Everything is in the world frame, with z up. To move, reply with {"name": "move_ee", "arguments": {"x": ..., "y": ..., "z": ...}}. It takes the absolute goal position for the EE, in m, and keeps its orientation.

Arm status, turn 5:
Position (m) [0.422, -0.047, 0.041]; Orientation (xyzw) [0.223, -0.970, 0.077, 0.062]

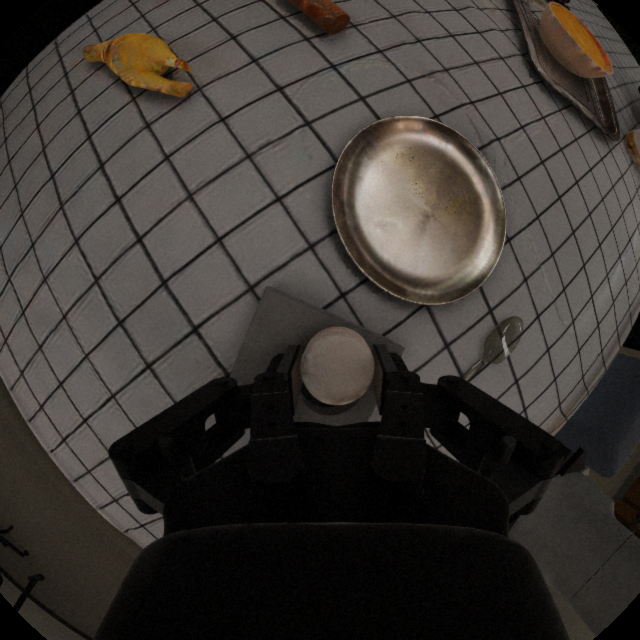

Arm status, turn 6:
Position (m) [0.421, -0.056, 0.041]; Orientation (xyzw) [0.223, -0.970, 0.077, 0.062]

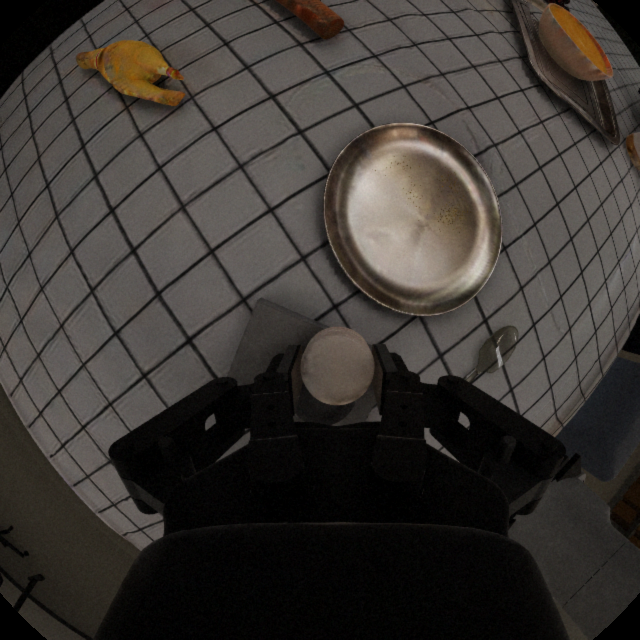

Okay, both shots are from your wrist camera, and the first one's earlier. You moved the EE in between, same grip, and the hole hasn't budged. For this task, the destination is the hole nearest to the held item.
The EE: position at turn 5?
[0.422, -0.047, 0.041]
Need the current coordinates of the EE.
[0.421, -0.056, 0.041]
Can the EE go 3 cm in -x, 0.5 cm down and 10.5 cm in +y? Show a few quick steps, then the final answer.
Now at [0.421, -0.056, 0.041]
Move by [-0.030, 0.105, -0.005]
x: 0.421 - 0.030 = 0.391
y: -0.056 + 0.105 = 0.049
z: 0.041 - 0.005 = 0.036
=> {"name": "move_ee", "arguments": {"x": 0.391, "y": 0.049, "z": 0.036}}
